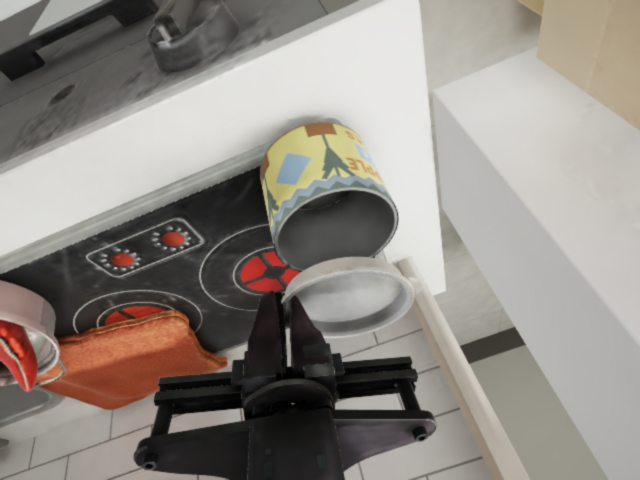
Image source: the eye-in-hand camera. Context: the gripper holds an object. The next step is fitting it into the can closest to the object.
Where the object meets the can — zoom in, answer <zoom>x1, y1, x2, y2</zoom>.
<zoom>220, 180, 450, 410</zoom>
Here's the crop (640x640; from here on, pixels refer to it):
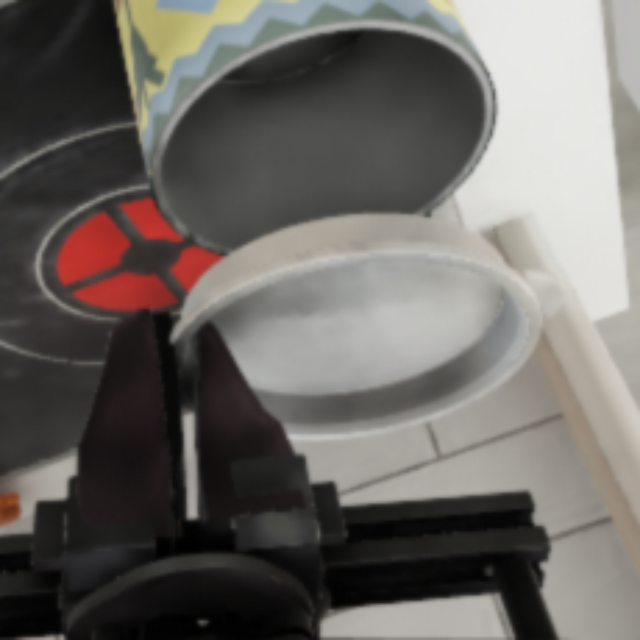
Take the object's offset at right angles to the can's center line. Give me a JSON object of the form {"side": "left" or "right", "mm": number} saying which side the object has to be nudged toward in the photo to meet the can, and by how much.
{"side": "right", "mm": 5.2}
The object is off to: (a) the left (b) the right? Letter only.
a
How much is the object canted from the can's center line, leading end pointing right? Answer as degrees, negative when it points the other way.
+7
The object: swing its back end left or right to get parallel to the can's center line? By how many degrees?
right, 7 degrees
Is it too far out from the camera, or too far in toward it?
Too far out from the camera, 16.6 mm.
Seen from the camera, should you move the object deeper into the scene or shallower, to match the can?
Shallower
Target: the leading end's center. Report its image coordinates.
[345, 309]
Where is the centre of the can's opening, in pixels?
[326, 155]
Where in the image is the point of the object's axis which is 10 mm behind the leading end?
[354, 360]
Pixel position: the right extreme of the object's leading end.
[508, 275]
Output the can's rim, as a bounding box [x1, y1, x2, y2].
[161, 29, 485, 255]
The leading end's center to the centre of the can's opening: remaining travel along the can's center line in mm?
21.2 mm
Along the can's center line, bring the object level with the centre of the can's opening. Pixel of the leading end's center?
[316, 216]
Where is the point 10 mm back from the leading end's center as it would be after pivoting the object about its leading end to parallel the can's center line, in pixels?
[361, 358]
